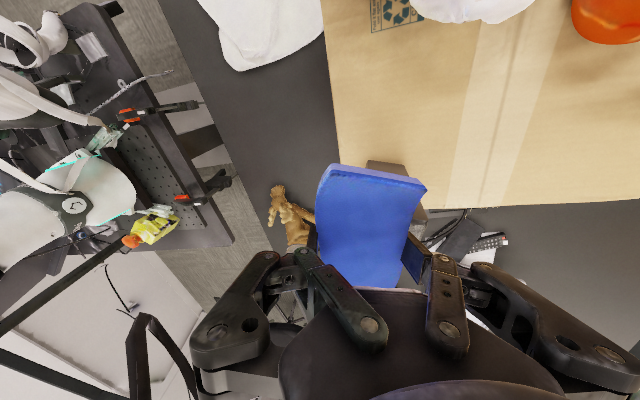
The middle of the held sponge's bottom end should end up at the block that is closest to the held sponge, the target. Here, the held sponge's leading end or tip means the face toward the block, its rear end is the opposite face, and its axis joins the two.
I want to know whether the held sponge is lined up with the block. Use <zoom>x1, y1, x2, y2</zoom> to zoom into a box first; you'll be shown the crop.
<zoom>210, 100, 450, 340</zoom>
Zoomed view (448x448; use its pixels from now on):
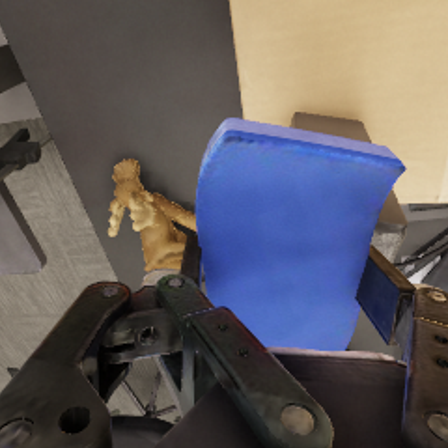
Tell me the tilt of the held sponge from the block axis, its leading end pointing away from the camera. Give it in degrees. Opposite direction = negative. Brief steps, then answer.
Leading end at (276, 246)
20 mm back along its center line: (283, 277)
If it were straight, that would be at (275, 279)
The difference has a component of 1.5 px toward the camera
At about 1.87 px/mm, that's 1.5 / 1.87 = 0.8 mm
Its rear end leans asin(0.8 / 20) = 2° that way, so its leading end points away from the camera
Answer: 2
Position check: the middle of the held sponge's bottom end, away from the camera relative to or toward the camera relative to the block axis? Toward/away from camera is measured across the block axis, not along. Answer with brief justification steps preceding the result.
Leading end at (276, 246), block at (344, 244)
Gap along the axis ≈ 11.9 mm
Pushed straight on, it lands at (277, 230)
Its miss has a component of 16.8 px toward the camera
Scale that way ≈ 1.7 px/mm
Offset = 16.8 / 1.7 = 9.9 mm
Answer: toward
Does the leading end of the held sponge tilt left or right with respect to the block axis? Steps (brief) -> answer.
Leading end at (276, 246)
20 mm back along its center line: (283, 277)
If it were straight, that would be at (275, 279)
The difference has a component of 7.7 px right
At about 2.53 px/mm, that's 7.7 / 2.53 = 3.0 mm
Its rear end leans asin(3.0 / 20) = 9° that way, so its leading end points left
Answer: left
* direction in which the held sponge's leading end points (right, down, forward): [0.04, -0.46, 0.89]
